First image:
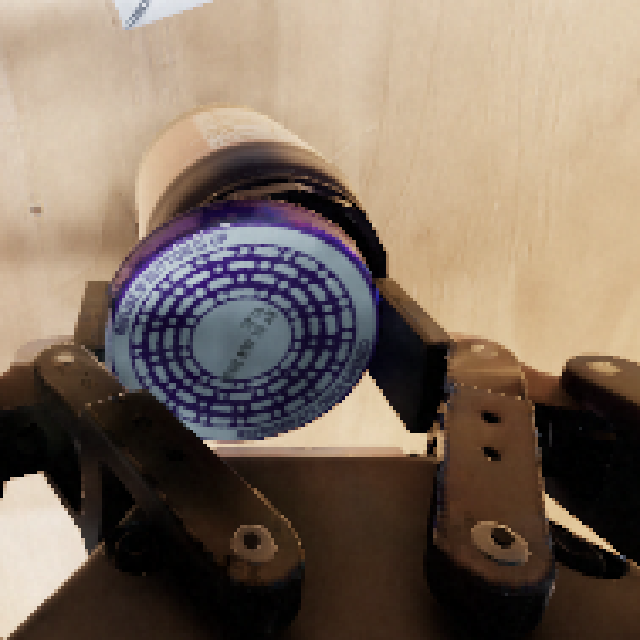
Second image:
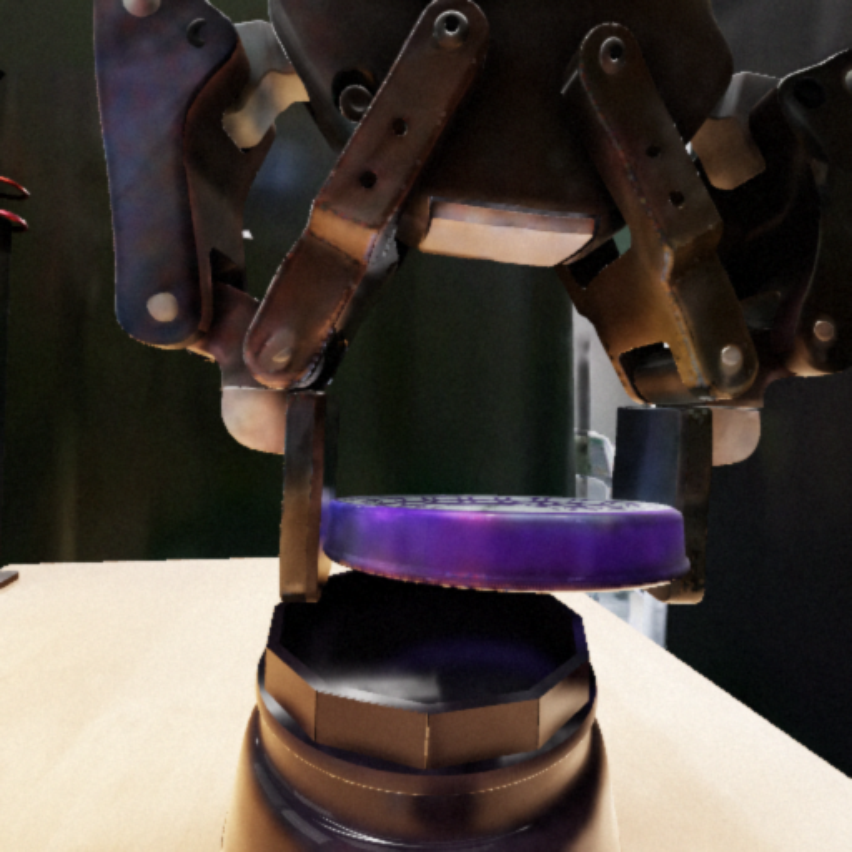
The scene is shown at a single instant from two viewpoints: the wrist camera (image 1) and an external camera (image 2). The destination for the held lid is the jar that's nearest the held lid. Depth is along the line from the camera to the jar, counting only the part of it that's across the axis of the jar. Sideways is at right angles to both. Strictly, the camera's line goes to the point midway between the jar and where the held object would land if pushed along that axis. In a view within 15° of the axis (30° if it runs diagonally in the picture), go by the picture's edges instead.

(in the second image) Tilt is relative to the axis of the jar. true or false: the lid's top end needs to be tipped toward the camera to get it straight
true
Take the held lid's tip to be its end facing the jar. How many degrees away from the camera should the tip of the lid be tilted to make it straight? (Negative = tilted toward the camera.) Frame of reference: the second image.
7°
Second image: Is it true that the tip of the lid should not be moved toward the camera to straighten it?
Yes
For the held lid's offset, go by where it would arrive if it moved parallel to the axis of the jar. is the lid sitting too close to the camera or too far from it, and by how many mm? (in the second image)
too far from the camera, 3.2 mm
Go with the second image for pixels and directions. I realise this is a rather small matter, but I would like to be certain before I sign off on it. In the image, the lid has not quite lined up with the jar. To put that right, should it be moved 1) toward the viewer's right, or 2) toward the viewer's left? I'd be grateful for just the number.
2
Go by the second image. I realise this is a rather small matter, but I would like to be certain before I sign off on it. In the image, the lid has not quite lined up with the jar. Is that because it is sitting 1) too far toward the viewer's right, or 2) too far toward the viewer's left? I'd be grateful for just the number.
1
